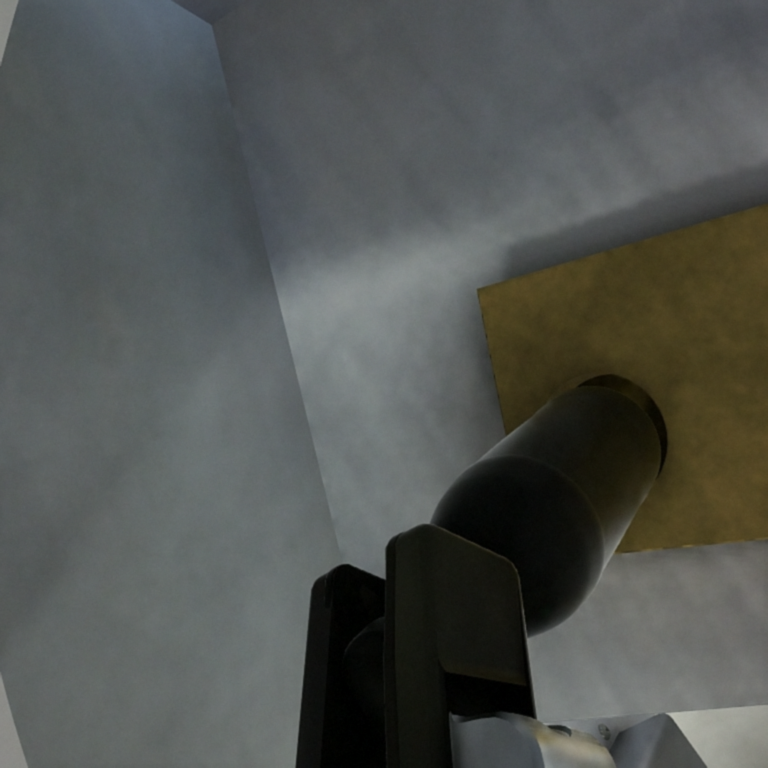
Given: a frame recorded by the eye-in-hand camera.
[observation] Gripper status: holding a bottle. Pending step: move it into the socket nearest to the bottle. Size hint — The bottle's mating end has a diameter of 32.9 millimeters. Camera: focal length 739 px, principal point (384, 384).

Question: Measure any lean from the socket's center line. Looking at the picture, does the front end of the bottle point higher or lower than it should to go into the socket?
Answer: higher

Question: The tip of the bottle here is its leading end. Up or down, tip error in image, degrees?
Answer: Up 13.9°

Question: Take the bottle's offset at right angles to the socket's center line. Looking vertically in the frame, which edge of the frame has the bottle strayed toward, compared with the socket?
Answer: The bottom edge

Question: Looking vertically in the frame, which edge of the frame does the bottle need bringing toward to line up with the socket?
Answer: The top edge

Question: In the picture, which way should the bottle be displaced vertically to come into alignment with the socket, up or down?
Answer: Up

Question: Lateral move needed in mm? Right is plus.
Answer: -1.4 mm

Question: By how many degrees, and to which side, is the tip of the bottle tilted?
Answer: 1.7° to the right

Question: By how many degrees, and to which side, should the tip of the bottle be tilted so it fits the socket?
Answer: 1.7° to the left
